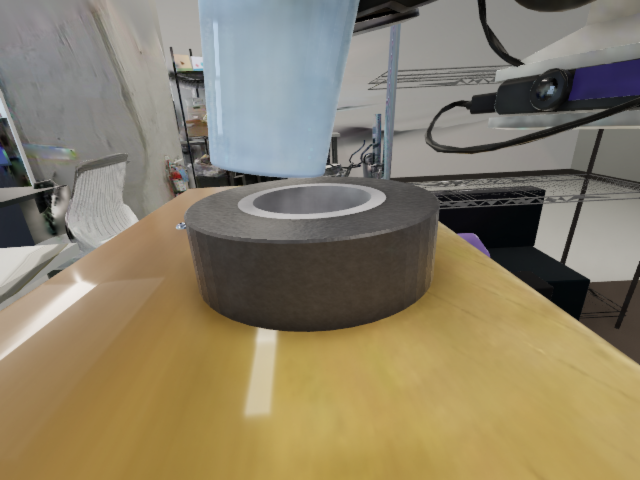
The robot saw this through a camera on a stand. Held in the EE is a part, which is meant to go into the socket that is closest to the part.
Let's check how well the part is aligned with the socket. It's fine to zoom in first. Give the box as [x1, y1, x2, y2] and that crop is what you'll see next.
[70, 0, 410, 340]
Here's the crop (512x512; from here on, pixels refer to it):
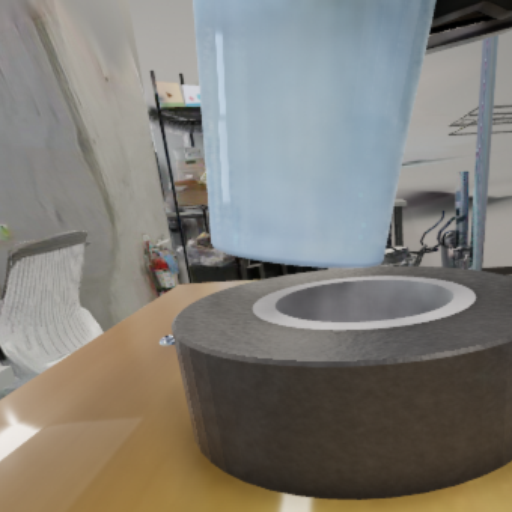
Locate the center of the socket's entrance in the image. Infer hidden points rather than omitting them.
x=364, y=297
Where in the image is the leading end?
x=299, y=255
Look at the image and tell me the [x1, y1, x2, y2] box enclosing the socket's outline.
[275, 279, 452, 322]
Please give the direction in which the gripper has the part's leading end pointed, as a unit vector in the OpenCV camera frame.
[-0.11, 0.94, 0.31]
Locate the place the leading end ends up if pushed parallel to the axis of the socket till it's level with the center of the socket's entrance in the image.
x=304, y=301
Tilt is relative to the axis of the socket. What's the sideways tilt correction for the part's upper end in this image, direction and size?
Left, 9°
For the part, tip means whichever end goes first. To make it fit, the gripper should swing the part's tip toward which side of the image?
Right
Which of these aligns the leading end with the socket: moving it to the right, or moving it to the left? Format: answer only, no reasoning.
right
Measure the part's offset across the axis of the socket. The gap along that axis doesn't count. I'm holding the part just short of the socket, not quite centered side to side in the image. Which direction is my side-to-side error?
Leftward.
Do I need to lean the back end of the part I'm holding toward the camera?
Yes.
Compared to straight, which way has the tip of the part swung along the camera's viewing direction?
Toward the camera
